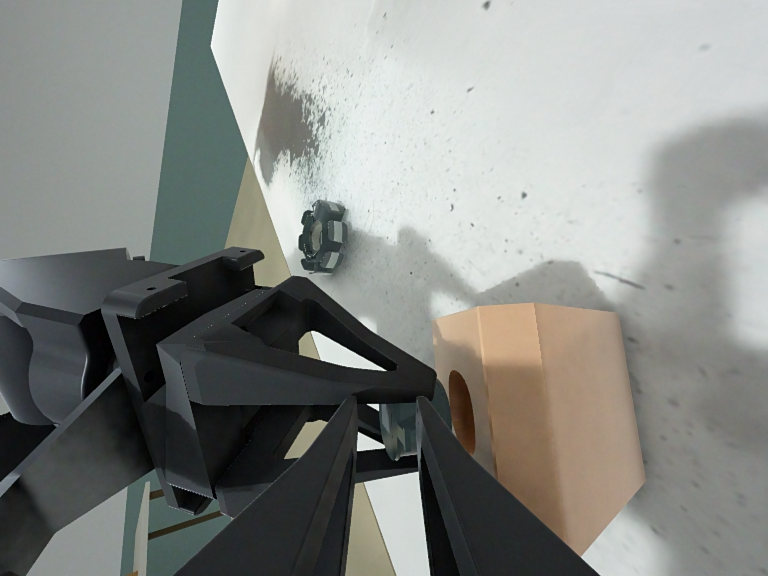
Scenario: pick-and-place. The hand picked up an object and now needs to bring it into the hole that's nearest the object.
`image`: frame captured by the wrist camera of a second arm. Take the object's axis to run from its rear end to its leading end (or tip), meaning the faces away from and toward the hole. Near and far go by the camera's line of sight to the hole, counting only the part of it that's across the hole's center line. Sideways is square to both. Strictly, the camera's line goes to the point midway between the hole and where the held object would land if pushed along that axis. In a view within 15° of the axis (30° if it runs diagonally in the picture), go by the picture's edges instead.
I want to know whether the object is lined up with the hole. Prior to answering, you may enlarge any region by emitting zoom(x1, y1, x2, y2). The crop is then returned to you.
zoom(360, 360, 510, 510)
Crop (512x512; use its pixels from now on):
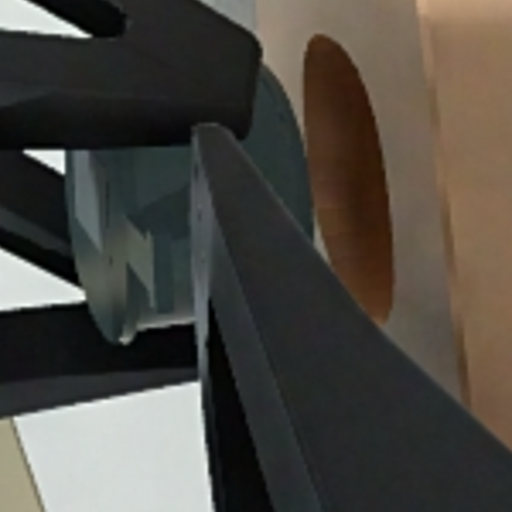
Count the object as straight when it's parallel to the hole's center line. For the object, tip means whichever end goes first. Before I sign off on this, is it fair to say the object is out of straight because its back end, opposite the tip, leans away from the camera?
No
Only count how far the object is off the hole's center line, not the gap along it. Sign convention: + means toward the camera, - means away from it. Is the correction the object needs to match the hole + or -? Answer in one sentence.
The correction is +.
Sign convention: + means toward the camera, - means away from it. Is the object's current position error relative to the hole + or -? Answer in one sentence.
The error is -.
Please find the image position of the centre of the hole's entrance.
[341, 169]
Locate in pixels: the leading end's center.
[256, 175]
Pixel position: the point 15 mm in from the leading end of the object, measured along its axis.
[134, 188]
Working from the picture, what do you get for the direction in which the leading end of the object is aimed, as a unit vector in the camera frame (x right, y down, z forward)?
[0.98, -0.02, 0.21]
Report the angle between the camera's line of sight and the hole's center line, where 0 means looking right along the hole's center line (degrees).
76
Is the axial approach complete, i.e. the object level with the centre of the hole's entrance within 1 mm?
No
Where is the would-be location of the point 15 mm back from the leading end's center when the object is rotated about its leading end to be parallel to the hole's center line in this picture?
[131, 185]
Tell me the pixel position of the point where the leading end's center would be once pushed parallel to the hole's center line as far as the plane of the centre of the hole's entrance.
[325, 170]
